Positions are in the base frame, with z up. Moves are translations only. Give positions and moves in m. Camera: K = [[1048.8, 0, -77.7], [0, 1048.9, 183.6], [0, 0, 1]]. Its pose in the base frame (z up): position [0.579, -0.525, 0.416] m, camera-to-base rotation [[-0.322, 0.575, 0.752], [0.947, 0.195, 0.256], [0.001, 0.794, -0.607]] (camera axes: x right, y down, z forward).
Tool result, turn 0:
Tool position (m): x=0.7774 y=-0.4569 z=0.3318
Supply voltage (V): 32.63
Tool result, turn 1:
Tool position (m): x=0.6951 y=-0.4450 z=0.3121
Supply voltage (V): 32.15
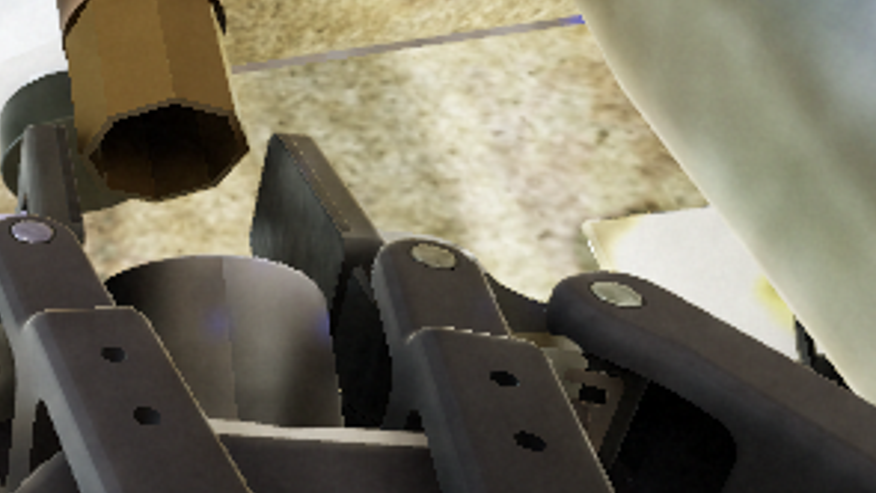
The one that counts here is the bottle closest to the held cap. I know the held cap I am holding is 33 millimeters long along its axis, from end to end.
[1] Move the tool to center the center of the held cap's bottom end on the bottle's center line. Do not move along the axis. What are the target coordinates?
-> x=0.6990 y=-0.4435 z=0.3121
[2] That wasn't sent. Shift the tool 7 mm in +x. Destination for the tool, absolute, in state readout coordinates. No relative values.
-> x=0.7021 y=-0.4450 z=0.3121
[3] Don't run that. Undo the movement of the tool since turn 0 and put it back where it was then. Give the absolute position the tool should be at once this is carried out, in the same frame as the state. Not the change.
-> x=0.7774 y=-0.4569 z=0.3318
